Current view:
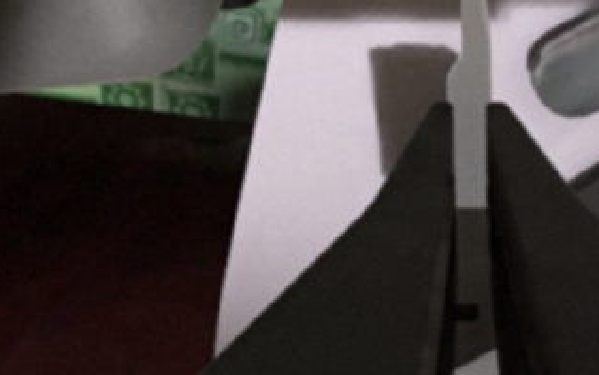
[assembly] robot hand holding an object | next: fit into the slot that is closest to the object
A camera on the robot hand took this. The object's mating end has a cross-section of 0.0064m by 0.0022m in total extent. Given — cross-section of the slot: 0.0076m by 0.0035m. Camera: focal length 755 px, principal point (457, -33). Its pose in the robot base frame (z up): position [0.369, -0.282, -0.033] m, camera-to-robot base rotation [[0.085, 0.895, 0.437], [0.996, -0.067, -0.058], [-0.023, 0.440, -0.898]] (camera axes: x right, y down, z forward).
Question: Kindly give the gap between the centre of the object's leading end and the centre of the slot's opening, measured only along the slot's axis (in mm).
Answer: 23 mm
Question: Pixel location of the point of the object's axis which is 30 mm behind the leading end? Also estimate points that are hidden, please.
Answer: (465, 20)
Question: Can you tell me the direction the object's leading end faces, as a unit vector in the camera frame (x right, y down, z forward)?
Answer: [0.03, 0.95, 0.30]
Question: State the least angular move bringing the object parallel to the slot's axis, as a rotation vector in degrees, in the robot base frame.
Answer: [0, 8, 0]
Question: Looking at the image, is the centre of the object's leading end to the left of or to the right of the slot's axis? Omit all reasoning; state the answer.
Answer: right
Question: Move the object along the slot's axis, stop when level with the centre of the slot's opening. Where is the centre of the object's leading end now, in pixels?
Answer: (476, 311)
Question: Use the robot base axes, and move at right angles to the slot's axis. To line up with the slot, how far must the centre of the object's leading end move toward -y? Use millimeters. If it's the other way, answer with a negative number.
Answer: +3
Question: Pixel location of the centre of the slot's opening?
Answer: (455, 313)
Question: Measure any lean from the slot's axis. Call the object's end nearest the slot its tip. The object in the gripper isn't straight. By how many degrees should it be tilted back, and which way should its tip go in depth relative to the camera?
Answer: 8°, tip away from the camera
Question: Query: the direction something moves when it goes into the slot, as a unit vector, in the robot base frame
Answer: [1.00, -0.04, 0.00]
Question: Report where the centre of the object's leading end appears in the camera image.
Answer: (471, 206)
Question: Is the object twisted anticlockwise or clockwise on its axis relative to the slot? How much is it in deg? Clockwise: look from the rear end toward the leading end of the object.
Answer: 0°
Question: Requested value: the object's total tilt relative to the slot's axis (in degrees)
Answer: 8°
